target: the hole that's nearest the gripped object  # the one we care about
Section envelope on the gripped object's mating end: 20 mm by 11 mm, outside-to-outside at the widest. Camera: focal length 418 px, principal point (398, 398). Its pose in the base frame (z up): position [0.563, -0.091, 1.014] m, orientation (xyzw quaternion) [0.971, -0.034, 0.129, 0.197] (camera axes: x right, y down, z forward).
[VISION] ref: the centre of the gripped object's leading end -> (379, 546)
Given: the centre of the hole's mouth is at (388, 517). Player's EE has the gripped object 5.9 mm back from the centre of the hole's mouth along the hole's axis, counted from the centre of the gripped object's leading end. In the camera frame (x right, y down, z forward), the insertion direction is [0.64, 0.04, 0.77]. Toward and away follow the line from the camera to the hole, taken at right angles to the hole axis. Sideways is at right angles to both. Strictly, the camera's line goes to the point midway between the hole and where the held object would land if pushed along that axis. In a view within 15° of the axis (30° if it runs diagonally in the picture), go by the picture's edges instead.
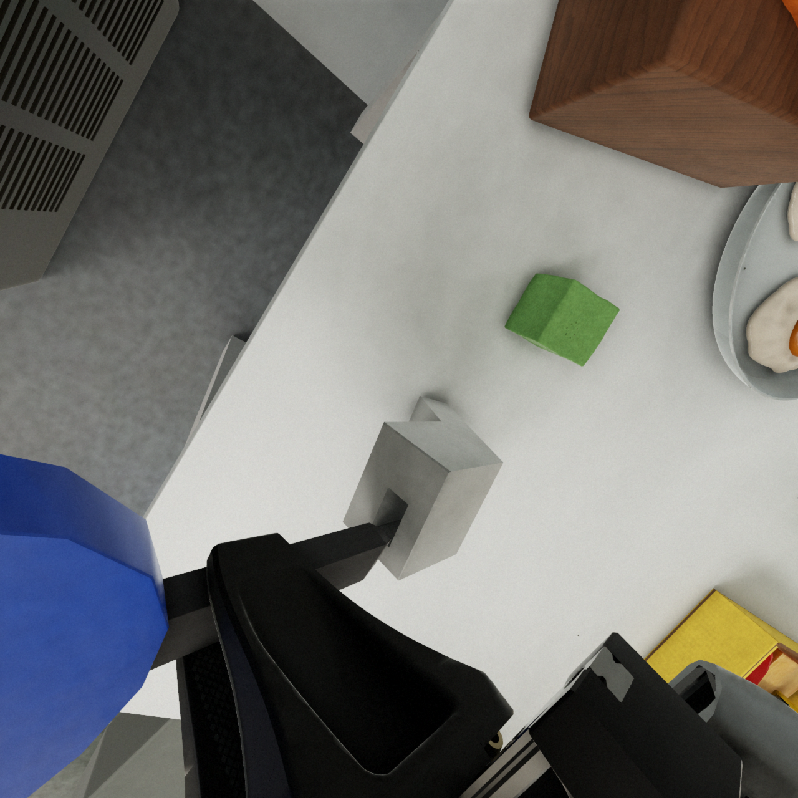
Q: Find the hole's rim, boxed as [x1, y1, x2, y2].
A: [370, 487, 408, 547]
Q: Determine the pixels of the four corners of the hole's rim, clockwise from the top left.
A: (388, 487), (408, 504), (388, 547), (370, 528)
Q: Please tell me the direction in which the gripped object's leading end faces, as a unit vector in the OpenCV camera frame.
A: [0.63, 0.04, 0.78]
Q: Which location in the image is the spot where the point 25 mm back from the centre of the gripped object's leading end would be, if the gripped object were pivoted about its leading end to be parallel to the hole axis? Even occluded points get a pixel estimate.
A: (331, 563)
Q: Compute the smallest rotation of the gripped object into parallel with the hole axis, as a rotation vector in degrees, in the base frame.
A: [0, -1, 1]
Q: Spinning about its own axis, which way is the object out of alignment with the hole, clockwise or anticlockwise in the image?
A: It's out clockwise.
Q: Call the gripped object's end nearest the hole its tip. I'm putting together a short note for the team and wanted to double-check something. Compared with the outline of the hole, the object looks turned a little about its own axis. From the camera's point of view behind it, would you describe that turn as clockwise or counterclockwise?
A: Clockwise
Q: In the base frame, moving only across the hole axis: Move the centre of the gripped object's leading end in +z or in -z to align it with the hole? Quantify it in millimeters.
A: 4.7 mm -z
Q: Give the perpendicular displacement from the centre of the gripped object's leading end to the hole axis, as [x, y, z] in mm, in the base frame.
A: [1.1, 9.2, -4.7]
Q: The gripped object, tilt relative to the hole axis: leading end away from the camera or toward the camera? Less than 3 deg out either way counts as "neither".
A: neither
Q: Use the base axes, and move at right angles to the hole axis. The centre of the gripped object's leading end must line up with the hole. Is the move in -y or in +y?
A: +y
